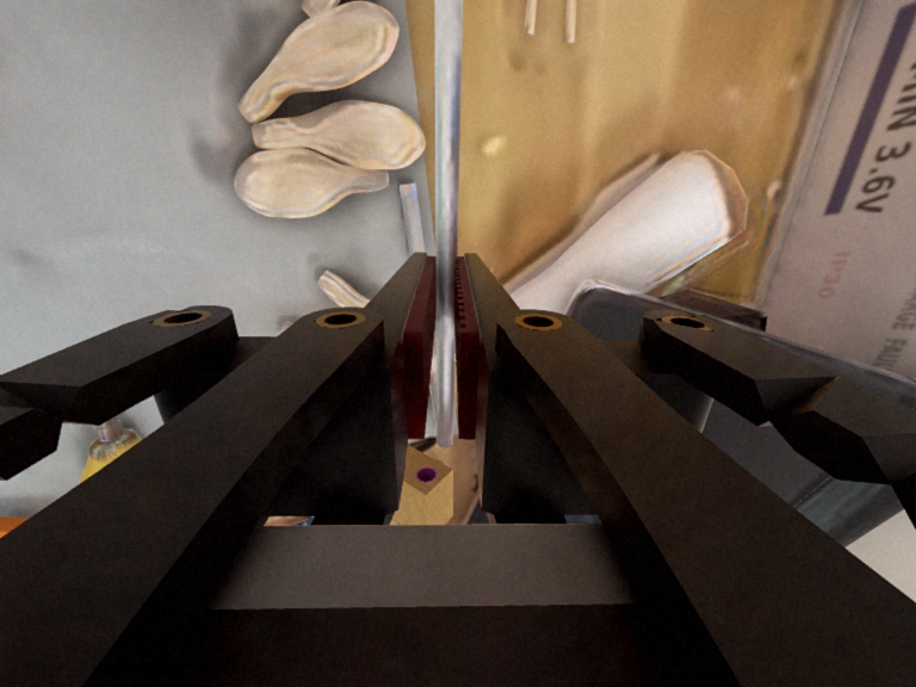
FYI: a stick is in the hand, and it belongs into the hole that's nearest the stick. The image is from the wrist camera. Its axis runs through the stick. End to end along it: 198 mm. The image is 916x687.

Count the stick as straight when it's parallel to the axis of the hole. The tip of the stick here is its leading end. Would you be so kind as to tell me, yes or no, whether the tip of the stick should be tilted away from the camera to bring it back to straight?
No

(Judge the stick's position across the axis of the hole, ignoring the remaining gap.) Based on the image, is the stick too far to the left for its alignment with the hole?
No

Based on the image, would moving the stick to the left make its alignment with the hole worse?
No
